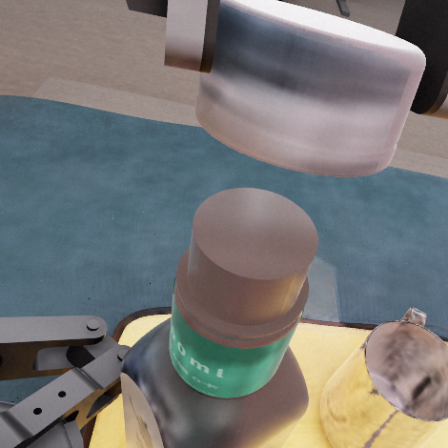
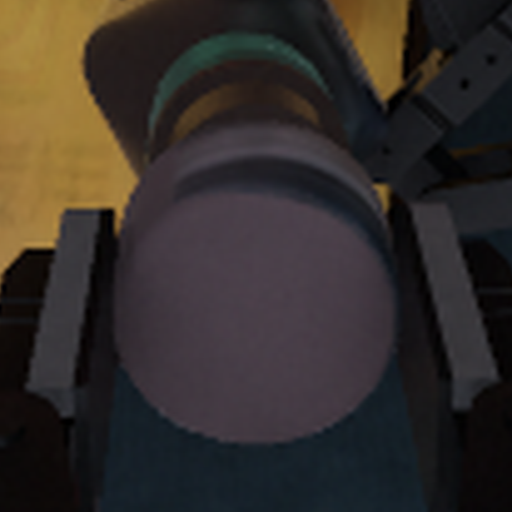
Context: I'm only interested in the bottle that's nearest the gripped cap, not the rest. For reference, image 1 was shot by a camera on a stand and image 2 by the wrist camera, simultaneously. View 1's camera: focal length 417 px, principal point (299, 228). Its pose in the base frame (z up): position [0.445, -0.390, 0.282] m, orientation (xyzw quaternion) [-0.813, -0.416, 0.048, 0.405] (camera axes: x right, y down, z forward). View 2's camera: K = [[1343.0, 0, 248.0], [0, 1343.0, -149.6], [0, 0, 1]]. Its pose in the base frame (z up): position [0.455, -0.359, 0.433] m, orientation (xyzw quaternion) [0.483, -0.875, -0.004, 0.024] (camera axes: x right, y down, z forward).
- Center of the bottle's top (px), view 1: (257, 228)
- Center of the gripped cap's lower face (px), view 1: (295, 131)
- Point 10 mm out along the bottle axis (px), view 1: (265, 198)
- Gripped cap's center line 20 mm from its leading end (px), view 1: (322, 23)
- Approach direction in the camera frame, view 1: [-0.26, 0.70, 0.67]
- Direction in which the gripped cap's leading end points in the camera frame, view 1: [-0.24, 0.82, 0.51]
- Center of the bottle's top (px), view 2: (256, 197)
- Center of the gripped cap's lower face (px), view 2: (254, 243)
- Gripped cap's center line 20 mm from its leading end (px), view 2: (257, 321)
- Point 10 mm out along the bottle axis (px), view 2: (259, 215)
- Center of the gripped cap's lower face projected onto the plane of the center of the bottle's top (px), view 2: (246, 186)
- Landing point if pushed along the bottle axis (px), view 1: (264, 234)
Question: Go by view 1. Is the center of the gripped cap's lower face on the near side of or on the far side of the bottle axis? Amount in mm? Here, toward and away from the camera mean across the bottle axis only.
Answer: Near side, 1 mm
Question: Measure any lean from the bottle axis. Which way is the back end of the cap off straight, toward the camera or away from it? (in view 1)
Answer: Away from the camera, by 11°.
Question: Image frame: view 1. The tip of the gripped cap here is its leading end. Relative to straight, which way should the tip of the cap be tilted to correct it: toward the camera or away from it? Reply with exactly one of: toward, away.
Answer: away
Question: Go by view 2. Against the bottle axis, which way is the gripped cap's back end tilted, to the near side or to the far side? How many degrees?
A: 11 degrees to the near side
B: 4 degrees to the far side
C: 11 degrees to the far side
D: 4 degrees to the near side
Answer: C
